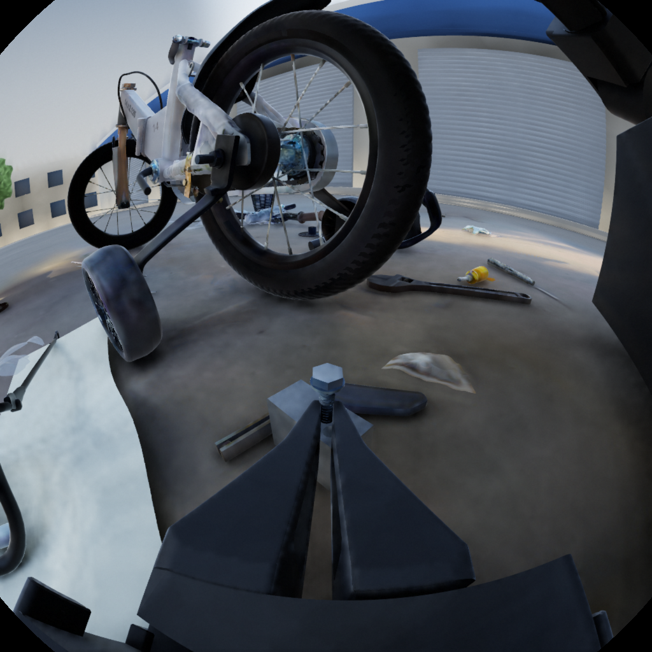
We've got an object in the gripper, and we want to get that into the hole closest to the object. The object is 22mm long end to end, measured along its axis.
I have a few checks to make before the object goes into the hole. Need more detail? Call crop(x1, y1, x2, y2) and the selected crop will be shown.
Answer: crop(280, 360, 420, 500)
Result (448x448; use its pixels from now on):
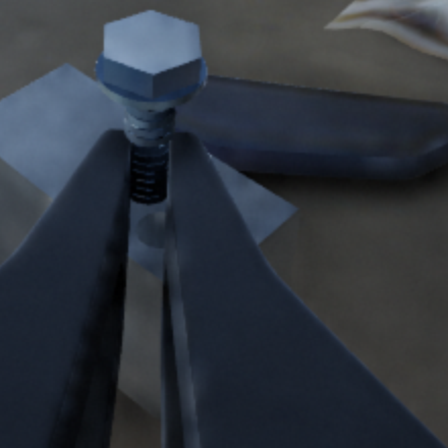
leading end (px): [148, 187]
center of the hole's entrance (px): [160, 229]
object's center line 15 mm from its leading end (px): [150, 89]
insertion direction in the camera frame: [0.00, 0.89, 0.46]
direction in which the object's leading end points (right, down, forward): [-0.02, 0.89, 0.45]
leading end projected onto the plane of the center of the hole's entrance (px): [147, 275]
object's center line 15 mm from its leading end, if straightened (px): [148, 90]

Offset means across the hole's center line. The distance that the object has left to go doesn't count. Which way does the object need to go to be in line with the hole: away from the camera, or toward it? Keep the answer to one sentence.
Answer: It needs to go away from the camera.
